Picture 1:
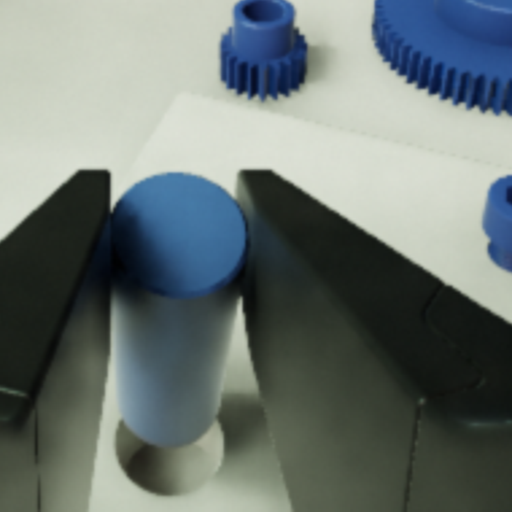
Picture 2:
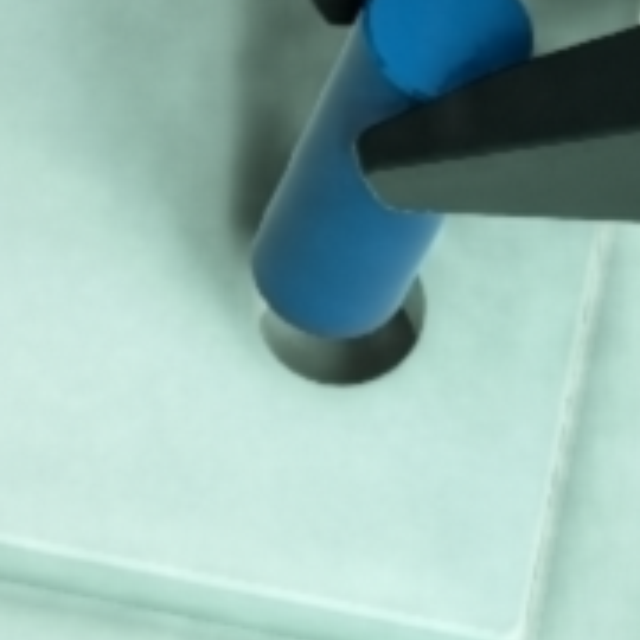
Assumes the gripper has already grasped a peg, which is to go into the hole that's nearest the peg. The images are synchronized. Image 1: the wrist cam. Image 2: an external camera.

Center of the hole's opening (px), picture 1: [168, 441]
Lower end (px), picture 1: [167, 394]
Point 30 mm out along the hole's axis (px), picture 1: [159, 321]
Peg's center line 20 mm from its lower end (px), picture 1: [171, 339]
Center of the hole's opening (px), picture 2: [340, 304]
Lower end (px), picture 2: [328, 268]
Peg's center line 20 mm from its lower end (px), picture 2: [375, 175]
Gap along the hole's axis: 10 mm
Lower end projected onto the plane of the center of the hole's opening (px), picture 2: [324, 304]
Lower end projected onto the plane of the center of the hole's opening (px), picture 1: [170, 432]
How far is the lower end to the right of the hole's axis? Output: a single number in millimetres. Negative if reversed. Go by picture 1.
0
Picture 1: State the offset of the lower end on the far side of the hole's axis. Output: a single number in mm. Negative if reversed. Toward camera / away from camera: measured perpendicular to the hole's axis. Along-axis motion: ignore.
+1
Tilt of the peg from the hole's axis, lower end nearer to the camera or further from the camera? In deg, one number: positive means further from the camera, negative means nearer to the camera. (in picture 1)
+12
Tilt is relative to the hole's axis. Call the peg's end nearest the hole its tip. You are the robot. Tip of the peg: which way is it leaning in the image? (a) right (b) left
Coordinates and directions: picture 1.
b
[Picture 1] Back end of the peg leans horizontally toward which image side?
Right
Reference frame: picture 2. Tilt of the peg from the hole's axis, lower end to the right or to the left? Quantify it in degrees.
10° left
